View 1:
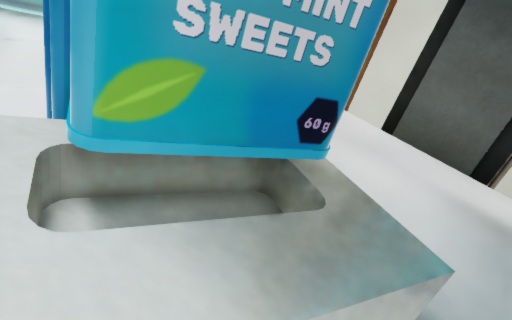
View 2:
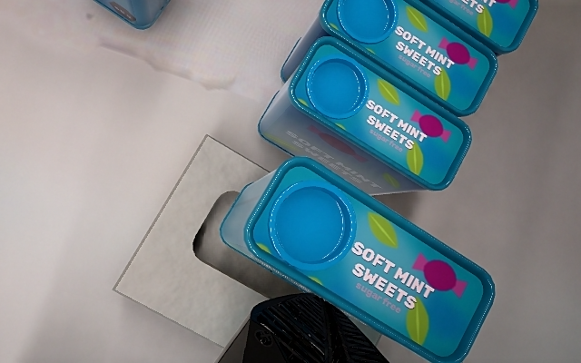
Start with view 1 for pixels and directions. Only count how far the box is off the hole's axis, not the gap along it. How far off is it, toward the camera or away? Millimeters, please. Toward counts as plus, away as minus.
-11.2 mm
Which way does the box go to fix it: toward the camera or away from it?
Toward the camera, 11.2 mm.
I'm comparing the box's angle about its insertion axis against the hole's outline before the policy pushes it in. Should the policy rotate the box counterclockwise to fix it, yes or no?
Yes.
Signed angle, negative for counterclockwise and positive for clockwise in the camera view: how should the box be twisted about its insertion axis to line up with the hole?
-2°
